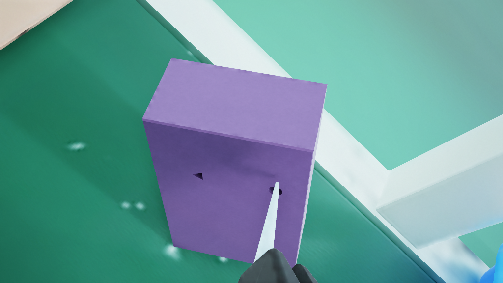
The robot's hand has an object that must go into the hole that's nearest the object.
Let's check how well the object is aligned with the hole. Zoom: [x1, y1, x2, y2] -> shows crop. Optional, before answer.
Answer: [220, 110, 380, 270]
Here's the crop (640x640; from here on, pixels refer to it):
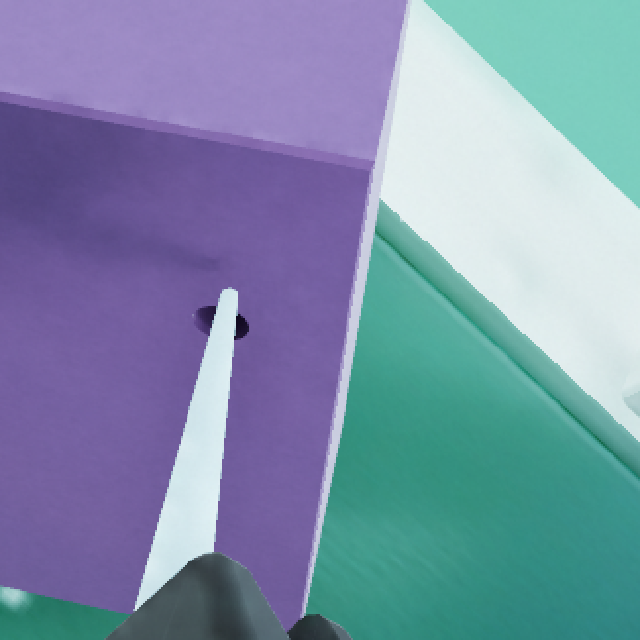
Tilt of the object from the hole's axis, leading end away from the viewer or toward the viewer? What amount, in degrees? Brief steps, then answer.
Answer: Leading end at x=229, y=293
20 mm back along its center line: x=195, y=478
If it were straight, that would be at x=179, y=499
The difference has a component of 21.0 px toward the viewer
At about 6.08 px/mm, that's 21.0 / 6.08 = 3.5 mm
Its rear end leans asin(3.5 / 20) = 10° that way, so its leading end points away from the viewer
Answer: away, 10 deg
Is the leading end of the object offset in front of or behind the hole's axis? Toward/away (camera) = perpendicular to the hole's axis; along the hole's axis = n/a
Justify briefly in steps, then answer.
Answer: Leading end at x=229, y=293, hole at x=220, y=323
Gap along the axis ≈ 3.0 mm
Pushed straight in, it lands at x=236, y=265
Its miss has a component of 59.7 px toward the viewer
Scale that way ≈ 6.31 px/mm
Offset = 59.7 / 6.31 = 9.5 mm
Answer: in front
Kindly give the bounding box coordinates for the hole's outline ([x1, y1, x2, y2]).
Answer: [192, 306, 249, 339]
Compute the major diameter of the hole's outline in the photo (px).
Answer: 59 px
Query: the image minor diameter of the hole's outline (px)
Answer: 31 px
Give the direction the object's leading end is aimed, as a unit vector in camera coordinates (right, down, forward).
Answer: [0.17, -0.66, 0.73]
